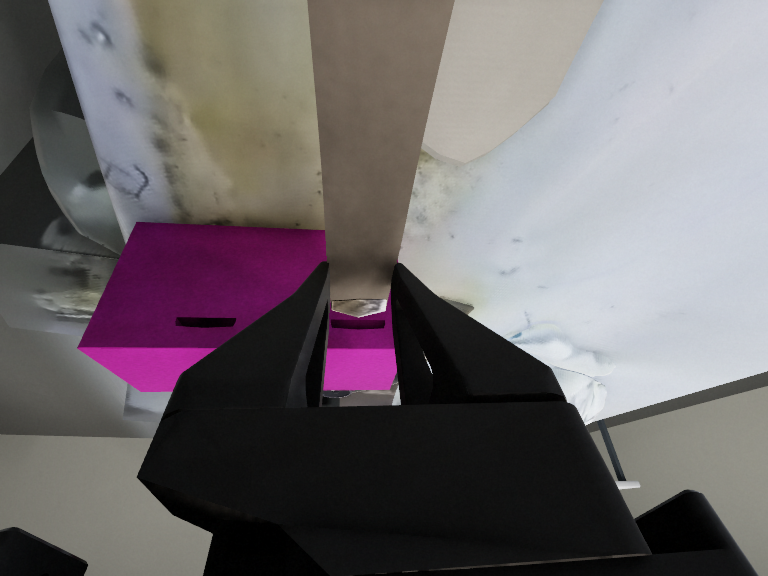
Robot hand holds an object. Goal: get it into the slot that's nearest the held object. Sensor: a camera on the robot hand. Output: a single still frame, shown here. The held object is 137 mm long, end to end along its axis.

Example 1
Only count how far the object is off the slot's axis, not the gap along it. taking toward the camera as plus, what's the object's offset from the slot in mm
+2.7 mm
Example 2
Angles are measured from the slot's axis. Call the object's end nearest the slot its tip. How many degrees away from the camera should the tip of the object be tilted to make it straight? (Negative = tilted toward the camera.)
-3°
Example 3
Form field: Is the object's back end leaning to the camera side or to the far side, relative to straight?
The back end leans 3° to the camera side.
